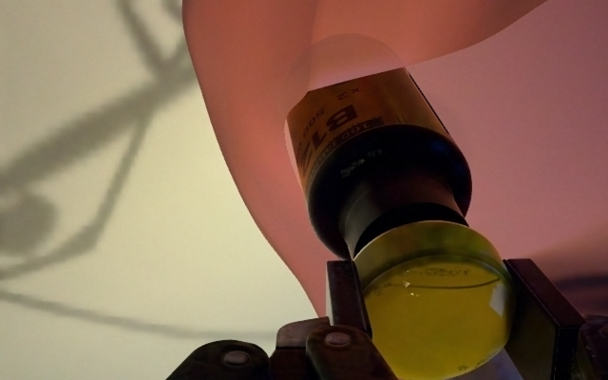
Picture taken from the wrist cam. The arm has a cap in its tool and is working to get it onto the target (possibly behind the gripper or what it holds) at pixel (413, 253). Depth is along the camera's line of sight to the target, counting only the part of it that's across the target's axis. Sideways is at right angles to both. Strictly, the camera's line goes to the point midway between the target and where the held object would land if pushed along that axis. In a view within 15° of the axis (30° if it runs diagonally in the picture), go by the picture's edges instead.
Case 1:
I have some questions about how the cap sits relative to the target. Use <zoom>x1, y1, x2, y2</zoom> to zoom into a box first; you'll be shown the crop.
<zoom>300, 130, 550, 380</zoom>
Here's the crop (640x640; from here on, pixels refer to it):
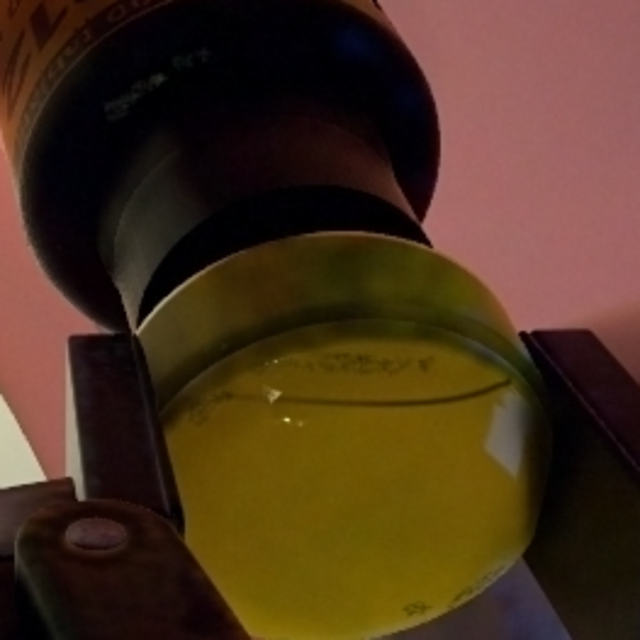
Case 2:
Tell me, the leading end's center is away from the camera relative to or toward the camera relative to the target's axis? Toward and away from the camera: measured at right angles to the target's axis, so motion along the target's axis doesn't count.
Away
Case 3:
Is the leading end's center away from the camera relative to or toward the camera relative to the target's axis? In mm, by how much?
3 mm away
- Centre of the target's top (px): (289, 315)
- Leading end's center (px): (315, 396)
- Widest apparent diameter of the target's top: 316 px
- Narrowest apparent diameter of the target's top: 241 px
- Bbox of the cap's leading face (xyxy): [112, 231, 520, 541]
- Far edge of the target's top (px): (334, 422)
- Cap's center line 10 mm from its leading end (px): (335, 468)
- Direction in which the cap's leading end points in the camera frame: [-0.04, -0.55, 0.83]
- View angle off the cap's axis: 43°
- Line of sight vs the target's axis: 41°
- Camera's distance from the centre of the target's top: 18.0 cm
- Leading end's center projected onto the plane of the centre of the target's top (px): (291, 338)
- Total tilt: 5°
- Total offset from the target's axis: 3 mm
